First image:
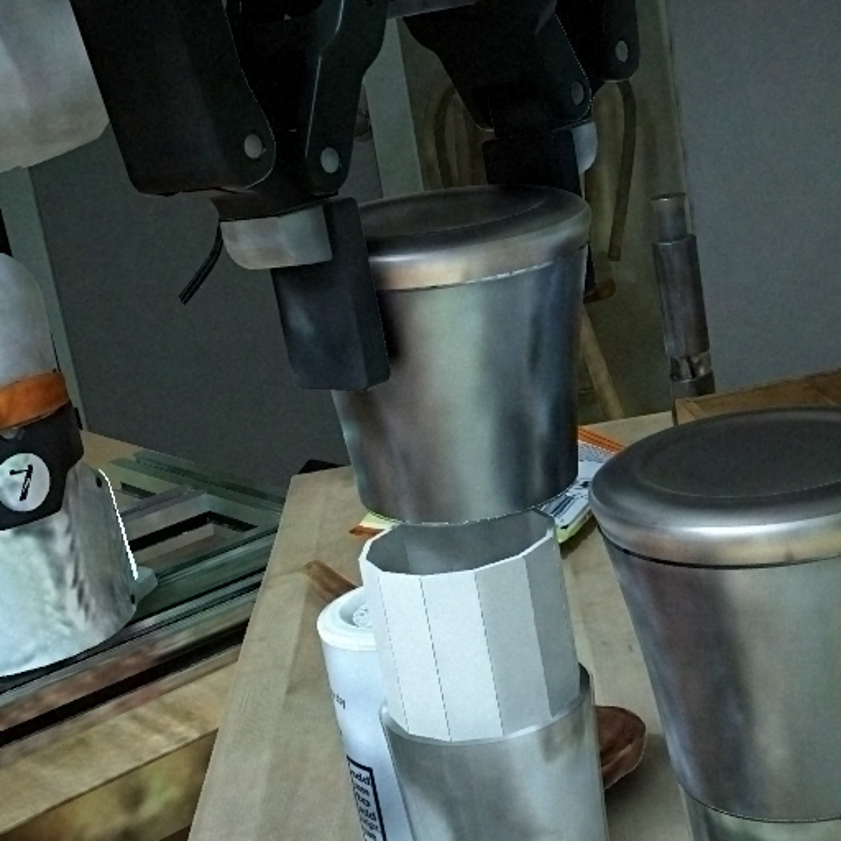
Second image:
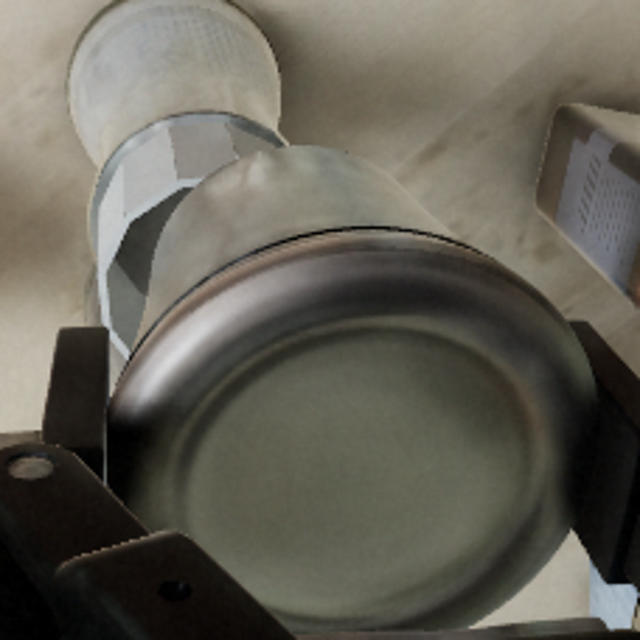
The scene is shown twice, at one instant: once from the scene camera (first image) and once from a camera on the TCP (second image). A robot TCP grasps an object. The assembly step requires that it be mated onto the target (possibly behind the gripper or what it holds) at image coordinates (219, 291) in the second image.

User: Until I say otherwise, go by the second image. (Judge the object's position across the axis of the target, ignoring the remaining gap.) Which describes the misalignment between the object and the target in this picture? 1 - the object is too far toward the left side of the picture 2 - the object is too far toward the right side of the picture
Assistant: 2
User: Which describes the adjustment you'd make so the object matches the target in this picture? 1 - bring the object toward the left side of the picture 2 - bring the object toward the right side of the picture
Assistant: 1
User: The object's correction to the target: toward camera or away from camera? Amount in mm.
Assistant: Away from camera, 1 mm.
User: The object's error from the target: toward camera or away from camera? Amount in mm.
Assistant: Toward camera, 1 mm.
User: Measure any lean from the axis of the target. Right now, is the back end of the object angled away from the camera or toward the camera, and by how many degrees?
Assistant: Away from the camera, 3.4 degrees
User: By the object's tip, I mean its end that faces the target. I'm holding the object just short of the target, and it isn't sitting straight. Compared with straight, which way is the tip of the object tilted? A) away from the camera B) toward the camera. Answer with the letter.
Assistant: B
